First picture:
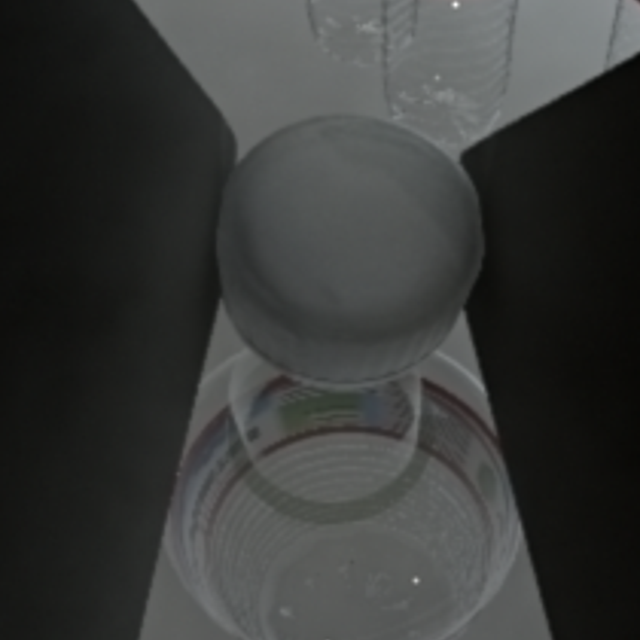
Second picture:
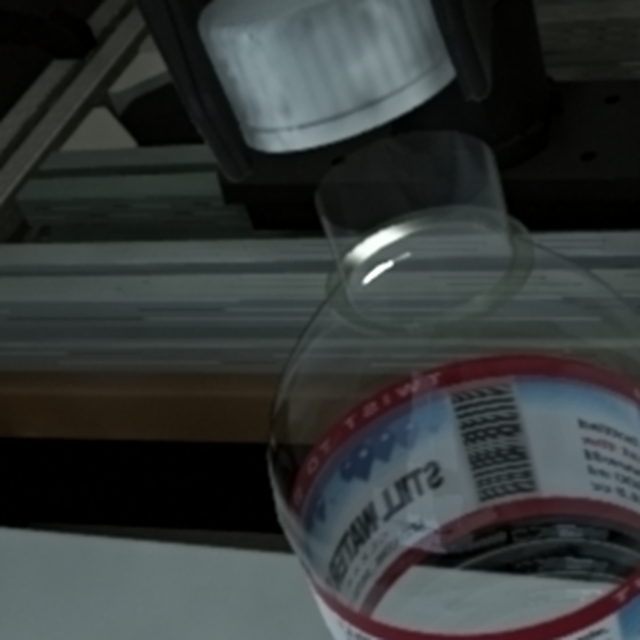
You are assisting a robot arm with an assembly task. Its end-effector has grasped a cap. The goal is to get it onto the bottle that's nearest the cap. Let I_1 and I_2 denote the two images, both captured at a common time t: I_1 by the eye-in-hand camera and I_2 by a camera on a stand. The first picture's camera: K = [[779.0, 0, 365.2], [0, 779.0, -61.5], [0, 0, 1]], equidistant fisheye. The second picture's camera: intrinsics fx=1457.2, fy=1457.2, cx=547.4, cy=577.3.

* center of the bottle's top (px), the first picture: [330, 425]
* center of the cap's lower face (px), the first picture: [342, 274]
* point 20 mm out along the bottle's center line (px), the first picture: [321, 364]
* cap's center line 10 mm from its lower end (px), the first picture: [349, 235]
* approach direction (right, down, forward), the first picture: [0.02, 0.85, 0.52]
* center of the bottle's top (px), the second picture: [428, 263]
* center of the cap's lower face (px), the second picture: [353, 94]
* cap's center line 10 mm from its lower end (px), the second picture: [321, 13]
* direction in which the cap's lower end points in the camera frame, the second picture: [0.30, 0.75, 0.59]
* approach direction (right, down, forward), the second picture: [0.17, 0.68, 0.71]
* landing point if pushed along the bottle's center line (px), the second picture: [411, 296]
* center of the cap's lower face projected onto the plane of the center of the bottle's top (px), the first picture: [350, 384]

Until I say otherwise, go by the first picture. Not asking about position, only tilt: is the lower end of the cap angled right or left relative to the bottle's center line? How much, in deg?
left, 6°

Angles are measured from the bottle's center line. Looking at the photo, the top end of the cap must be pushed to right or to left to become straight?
left

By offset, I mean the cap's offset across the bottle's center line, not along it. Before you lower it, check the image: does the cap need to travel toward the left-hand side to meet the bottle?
Yes

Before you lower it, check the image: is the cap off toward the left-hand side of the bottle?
No

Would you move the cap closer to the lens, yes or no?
Yes

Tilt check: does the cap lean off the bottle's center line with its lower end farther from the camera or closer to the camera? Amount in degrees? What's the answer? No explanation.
farther, 9°

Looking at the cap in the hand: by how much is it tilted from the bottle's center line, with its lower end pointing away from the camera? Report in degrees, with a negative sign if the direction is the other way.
9
